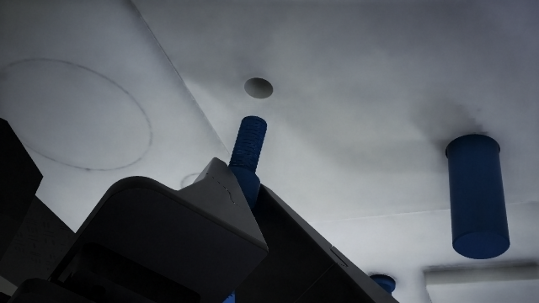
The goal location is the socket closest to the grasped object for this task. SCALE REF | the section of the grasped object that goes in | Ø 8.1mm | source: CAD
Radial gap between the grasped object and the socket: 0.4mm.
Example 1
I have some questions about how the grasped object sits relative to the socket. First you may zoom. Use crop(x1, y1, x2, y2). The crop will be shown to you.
crop(200, 30, 380, 210)
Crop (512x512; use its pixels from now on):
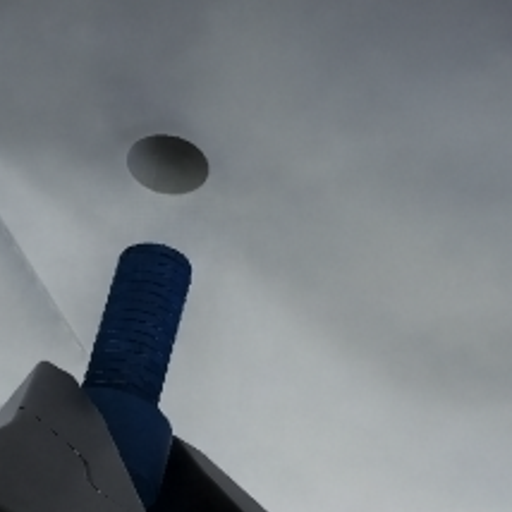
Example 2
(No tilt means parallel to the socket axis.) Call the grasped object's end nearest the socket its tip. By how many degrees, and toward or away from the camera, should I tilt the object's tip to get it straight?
6 degrees, away from the camera.
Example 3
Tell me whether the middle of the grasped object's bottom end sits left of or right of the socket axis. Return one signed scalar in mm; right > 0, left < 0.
1
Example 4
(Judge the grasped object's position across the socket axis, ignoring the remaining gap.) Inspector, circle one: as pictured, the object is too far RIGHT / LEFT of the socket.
Right
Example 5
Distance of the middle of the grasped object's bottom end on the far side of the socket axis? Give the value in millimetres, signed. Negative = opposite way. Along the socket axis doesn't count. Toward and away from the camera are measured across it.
5
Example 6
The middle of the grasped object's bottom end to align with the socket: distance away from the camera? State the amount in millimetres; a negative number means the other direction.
-5
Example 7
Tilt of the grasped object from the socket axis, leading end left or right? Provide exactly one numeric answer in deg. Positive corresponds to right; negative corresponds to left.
3
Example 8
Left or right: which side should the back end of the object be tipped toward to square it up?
Right
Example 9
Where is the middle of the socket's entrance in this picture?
(167, 166)
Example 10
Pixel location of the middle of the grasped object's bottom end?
(156, 265)
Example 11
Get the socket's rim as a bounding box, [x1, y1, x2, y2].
[126, 136, 207, 195]
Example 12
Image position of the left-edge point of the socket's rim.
(126, 157)
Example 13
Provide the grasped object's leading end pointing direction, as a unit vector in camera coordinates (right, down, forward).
[0.20, -0.81, 0.55]
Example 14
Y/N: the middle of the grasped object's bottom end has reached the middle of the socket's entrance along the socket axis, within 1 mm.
no
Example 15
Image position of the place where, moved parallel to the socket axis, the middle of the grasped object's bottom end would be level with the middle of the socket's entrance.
(170, 196)
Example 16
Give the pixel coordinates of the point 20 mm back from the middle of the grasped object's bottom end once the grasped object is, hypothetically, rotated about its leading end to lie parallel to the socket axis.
(126, 411)
